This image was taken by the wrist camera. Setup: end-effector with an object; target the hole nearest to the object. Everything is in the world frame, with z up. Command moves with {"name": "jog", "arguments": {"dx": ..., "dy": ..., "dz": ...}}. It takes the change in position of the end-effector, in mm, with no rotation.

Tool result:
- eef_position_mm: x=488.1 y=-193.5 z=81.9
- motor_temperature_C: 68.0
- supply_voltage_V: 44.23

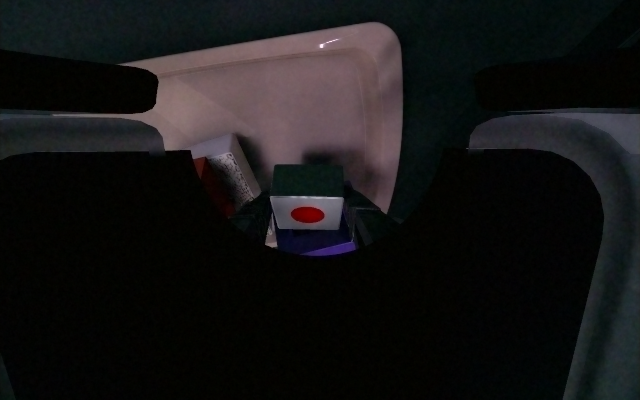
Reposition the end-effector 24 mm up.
{"name": "jog", "arguments": {"dx": 0.0, "dy": 0.0, "dz": 24.0}}
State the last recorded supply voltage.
44.23 V
